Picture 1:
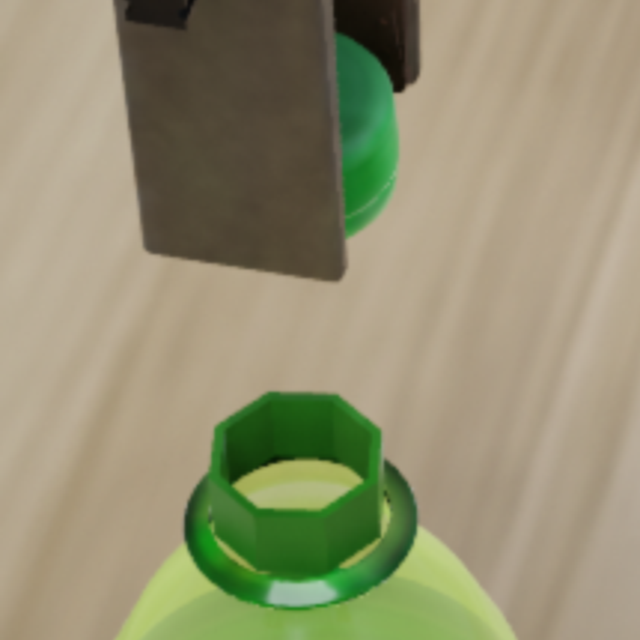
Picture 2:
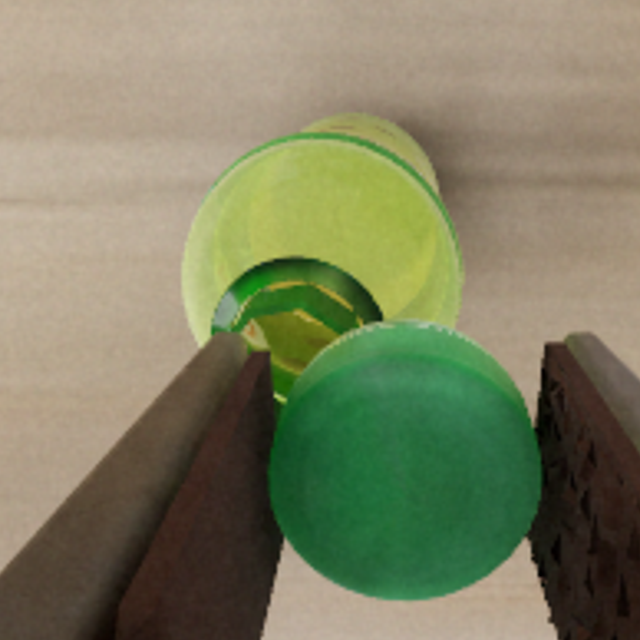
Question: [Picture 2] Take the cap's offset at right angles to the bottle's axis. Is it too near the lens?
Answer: Yes
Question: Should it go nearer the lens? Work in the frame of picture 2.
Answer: No
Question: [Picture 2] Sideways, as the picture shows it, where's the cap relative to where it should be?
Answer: Too far right
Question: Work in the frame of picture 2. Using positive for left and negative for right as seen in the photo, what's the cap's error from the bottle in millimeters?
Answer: -17.3 mm
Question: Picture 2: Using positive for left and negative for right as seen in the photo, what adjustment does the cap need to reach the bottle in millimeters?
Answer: +17.3 mm
